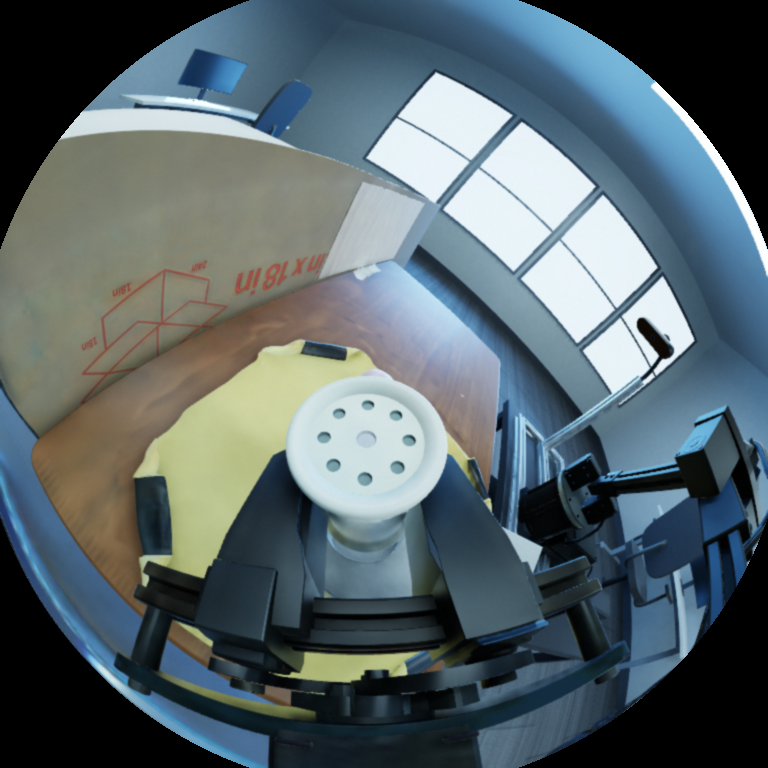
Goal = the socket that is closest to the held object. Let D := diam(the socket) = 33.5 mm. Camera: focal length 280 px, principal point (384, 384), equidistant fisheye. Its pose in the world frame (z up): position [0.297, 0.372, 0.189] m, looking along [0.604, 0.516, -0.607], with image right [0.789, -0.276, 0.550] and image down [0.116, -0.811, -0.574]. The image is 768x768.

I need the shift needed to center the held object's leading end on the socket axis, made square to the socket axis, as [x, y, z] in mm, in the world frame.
[-0.3, -0.2, -0.1]
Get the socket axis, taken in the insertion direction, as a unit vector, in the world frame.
[0.48, -0.09, -0.87]
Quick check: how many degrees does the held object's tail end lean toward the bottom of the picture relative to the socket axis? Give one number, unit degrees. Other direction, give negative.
-2
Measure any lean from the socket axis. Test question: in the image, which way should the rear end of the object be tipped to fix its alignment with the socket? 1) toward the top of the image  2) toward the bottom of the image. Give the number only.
2
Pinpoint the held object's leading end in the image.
(367, 509)
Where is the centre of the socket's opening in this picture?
(365, 522)
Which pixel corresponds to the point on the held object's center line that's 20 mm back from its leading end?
(366, 490)
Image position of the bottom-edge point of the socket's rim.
(364, 562)
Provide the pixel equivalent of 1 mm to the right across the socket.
2.5
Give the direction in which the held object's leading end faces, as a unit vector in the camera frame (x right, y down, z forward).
[-0.05, 0.66, 0.75]
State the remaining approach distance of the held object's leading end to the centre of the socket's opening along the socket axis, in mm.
Unclear from nearly end-on: roughly 20 to 33 mm. A side view would help.
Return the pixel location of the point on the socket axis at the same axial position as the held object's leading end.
(366, 510)
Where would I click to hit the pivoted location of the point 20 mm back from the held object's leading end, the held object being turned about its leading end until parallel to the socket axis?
(368, 492)
